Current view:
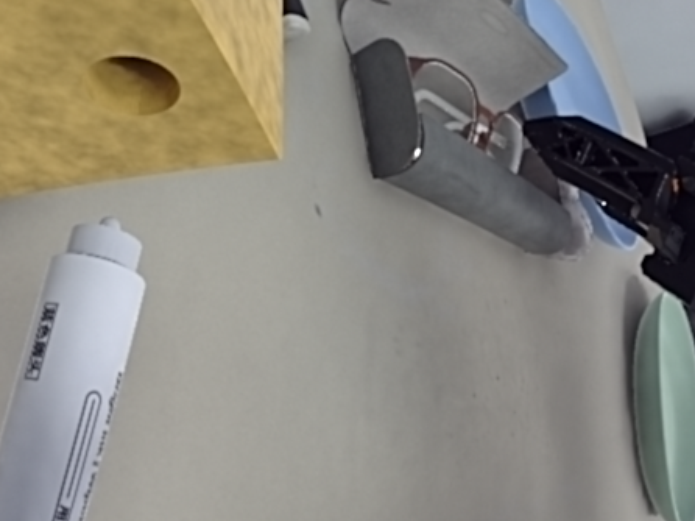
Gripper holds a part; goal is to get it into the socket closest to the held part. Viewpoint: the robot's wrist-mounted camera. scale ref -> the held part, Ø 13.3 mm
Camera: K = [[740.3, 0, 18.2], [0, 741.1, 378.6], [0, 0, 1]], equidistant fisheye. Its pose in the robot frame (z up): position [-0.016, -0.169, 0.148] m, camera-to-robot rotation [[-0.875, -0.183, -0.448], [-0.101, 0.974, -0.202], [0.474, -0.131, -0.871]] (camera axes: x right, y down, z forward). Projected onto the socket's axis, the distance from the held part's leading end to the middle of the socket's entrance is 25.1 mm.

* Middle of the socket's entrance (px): (131, 86)
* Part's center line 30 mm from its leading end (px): (55, 430)
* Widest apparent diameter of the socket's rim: 99 px
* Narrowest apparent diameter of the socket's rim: 59 px
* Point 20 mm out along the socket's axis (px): (116, 195)
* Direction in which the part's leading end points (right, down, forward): [0.27, -0.96, 0.11]
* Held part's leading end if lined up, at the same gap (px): (111, 227)
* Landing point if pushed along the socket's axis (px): (132, 74)

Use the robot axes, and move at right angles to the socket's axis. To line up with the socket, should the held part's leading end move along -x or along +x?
-x

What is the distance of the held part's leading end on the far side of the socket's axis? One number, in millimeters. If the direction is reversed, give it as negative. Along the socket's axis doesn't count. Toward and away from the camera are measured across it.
-3.1

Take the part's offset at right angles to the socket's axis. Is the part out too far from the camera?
No

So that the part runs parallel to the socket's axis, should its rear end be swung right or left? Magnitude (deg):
Right, 5.7 degrees

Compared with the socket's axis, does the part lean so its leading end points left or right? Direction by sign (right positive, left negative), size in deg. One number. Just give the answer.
5.7

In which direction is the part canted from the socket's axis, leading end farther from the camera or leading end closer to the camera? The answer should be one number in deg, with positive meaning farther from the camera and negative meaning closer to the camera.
-7.0

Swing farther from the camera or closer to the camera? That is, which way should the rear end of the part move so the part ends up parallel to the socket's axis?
Closer

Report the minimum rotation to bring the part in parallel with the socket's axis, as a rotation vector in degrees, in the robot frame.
[9, -1, 1]

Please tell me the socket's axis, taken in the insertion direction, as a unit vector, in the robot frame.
[-0.09, -1.00, 0.00]

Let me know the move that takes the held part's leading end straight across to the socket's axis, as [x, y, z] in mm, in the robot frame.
[-1.8, 0.2, -2.6]
